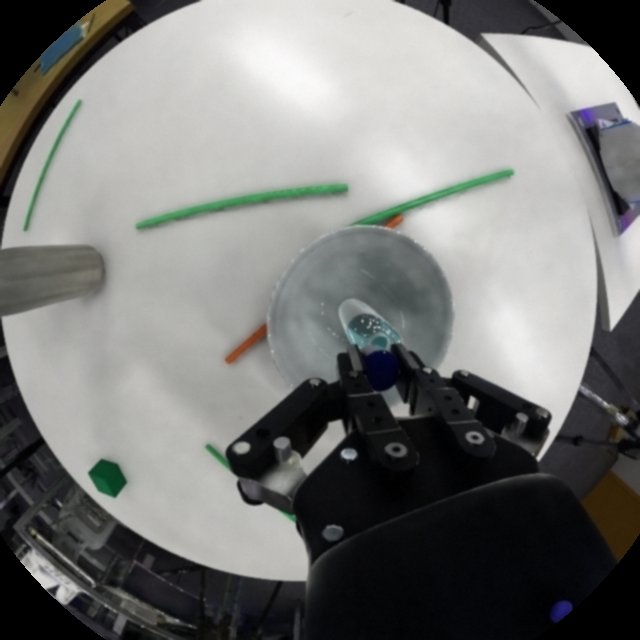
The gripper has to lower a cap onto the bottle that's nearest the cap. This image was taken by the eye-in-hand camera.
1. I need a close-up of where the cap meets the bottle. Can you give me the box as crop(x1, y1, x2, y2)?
crop(330, 310, 430, 410)
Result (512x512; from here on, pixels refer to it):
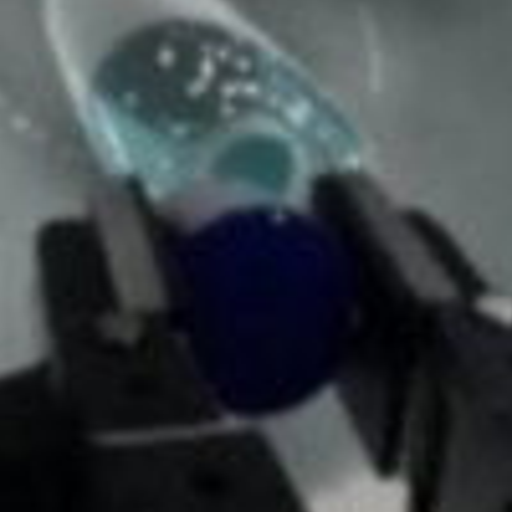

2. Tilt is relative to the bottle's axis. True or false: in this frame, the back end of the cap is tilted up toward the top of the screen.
True

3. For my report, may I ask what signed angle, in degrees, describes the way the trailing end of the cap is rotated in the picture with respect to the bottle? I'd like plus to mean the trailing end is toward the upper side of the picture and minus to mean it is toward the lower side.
+9°

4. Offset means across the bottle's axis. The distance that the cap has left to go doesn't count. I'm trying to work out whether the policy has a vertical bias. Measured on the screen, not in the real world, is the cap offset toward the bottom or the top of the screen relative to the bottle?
Bottom

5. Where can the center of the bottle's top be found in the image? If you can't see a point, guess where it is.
(246, 166)

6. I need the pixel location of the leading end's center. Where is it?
(212, 267)

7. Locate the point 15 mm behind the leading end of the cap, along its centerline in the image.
(237, 293)

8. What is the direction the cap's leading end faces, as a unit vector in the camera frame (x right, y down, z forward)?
[-0.01, -0.05, 1.00]

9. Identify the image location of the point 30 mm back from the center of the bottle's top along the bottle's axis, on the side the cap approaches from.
(299, 238)

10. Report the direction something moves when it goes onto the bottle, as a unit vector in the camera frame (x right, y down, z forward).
[-0.01, -0.21, 0.98]

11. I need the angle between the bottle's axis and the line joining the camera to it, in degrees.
21

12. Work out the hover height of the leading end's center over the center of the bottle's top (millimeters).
19.4

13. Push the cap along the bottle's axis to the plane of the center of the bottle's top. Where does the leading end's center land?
(186, 218)

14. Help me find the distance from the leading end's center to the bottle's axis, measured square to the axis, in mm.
11.3
